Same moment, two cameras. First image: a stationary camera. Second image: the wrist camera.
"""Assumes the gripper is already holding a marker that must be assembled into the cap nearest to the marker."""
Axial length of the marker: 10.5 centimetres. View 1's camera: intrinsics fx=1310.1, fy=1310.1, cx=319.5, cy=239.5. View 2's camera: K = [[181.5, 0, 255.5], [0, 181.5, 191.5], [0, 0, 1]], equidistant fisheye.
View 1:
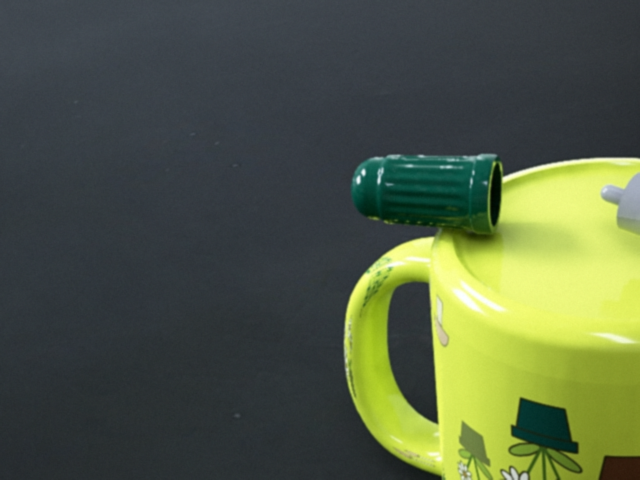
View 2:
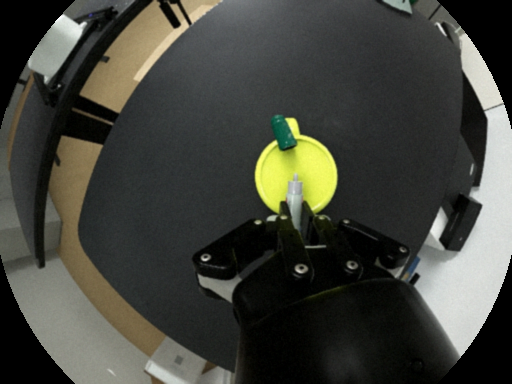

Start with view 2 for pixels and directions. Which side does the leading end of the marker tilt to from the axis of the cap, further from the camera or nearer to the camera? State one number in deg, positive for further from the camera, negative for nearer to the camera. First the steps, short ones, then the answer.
If it were straight, the marker would be seen about 88° from end-on
It's seen about 91° from end-on
Its rear end leans 91 - 88 = 3° further from the camera, so its leading end points nearer to the camera
Answer: -3
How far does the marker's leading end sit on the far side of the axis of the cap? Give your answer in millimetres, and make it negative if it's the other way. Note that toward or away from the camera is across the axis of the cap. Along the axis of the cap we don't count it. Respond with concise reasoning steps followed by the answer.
View 2: leading end at (295, 173), cap at (288, 148)
View 1: leading end at (601, 190), cap at (495, 194)
Let g be the gap along the axis, d the offset away from view 2's camera, and s the offset to the right in view 2
s ≈ -2.4 mm
In view 2 it looks 23.4 mm out along the axis: 0.99 g + 0.17 d = 23.4
In view 1 it looks -2.1 mm across the axis (down is positive): 0.8 d - 0.6 s = -2.1
Solving: g = 24.4 mm, d = -4.4 mm
Answer: -4.4
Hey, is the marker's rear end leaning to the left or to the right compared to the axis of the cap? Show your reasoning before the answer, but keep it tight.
Leading end at (295, 173)
30 mm back along its center line: (294, 205)
If it were straight, that would be at (306, 204)
The difference has a component of 12.5 px to the left
At about 1.08 px/mm, that's 12.5 / 1.08 = 11.6 mm
Its rear end leans asin(11.6 / 30) = 23° that way, so its leading end points to the right
Answer: left
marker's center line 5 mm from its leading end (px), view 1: (621, 197)
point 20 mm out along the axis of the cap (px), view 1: (582, 199)
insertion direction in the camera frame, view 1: [-0.95, -0.06, 0.30]
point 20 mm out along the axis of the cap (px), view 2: (296, 167)
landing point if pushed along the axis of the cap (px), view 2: (286, 148)
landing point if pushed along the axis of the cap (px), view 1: (492, 185)
